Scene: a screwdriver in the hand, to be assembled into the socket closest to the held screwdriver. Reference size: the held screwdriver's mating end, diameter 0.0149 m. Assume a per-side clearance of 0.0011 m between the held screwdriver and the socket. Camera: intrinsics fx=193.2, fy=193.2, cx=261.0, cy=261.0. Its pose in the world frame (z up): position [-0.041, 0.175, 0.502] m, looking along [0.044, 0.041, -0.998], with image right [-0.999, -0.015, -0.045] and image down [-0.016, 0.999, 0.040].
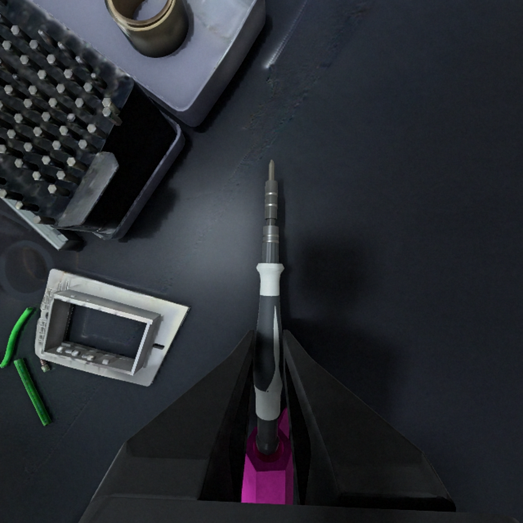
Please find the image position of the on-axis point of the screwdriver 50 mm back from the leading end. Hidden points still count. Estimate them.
[268, 354]

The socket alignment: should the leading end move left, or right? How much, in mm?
right, 0.6 mm

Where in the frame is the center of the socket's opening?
[268, 446]

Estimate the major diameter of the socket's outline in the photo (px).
31 px

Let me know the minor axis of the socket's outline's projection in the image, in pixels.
30 px

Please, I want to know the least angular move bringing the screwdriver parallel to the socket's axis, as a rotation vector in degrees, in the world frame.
[-4, 0, 0]

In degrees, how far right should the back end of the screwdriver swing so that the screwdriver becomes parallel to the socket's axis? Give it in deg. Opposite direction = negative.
0

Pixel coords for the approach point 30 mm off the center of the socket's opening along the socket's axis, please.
[269, 394]

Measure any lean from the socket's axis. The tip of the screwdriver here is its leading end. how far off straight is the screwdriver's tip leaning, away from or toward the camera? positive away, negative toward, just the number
-4°

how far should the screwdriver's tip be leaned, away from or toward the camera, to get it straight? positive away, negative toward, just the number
+4°

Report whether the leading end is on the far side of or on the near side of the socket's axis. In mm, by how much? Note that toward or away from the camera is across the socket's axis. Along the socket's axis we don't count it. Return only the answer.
far side, 0.2 mm

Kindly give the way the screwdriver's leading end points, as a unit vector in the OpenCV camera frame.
[-0.02, 1.00, -0.03]

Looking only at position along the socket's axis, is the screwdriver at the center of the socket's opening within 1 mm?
yes

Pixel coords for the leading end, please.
[267, 444]

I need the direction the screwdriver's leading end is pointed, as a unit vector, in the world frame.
[0.00, 1.00, 0.07]

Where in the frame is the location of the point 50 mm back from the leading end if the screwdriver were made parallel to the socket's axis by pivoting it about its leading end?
[268, 357]

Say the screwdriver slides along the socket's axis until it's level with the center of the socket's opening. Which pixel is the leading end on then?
[267, 445]
